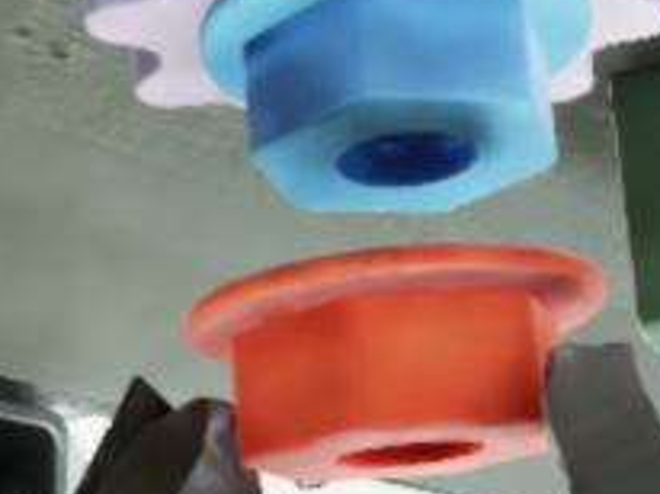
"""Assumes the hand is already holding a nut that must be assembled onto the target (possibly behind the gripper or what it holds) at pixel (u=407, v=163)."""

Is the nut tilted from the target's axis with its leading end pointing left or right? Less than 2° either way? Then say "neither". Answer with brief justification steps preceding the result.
Leading end at (393, 298)
10 mm back along its center line: (405, 418)
If it were straight, that would be at (404, 416)
The difference has a component of 1.4 px right
At about 12.46 px/mm, that's 1.4 / 12.46 = 0.1 mm
Its tail end leans asin(0.1 / 10) = 1° that way, so its leading end points left
Answer: neither

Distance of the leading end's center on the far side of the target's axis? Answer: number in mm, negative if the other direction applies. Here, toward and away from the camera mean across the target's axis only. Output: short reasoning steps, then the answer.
Leading end at (393, 298), target at (407, 163)
Gap along the axis ≈ 13.5 mm
Pushed straight on, it lands at (380, 146)
Its miss has a component of 19.7 px towards the camera
Scale that way ≈ 4.68 px/mm
Offset = 19.7 / 4.68 = 4.2 mm
Answer: -4.2

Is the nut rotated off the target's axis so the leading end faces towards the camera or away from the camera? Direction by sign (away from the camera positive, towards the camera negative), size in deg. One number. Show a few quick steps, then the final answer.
Leading end at (393, 298)
10 mm back along its center line: (405, 418)
If it were straight, that would be at (404, 416)
The difference has a component of 2.9 px away from the camera
At about 3.21 px/mm, that's 2.9 / 3.21 = 0.9 mm
Its tail end leans asin(0.9 / 10) = 5° that way, so its leading end points towards the camera
Answer: -5
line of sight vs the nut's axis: 76°
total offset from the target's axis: 4.7 mm
